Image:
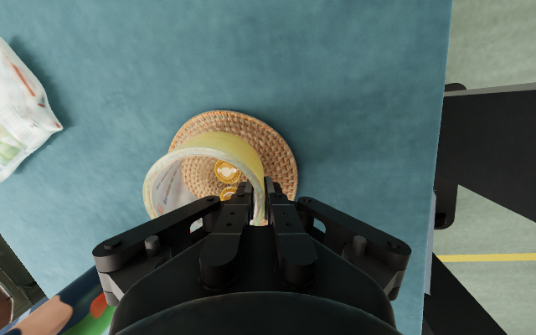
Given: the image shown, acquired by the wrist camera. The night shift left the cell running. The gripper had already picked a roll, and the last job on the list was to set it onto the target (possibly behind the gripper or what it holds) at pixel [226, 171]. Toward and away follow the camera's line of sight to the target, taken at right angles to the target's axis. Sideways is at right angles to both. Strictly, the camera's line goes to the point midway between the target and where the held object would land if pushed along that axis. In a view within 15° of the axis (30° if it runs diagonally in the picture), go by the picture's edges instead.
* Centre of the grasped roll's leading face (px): [220, 174]
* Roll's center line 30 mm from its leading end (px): [213, 189]
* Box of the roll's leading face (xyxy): [175, 131, 263, 210]
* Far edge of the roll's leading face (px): [192, 200]
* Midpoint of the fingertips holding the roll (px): [259, 189]
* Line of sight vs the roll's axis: 28°
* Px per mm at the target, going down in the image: 0.9
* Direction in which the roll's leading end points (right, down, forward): [-0.05, -0.39, 0.92]
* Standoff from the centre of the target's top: 10.7 mm
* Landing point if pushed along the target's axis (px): [224, 171]
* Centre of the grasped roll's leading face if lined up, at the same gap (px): [222, 175]
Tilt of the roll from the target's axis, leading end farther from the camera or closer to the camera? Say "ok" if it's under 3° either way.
Farther
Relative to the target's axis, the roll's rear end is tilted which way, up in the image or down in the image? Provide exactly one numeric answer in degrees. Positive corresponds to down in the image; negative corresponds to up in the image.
+11
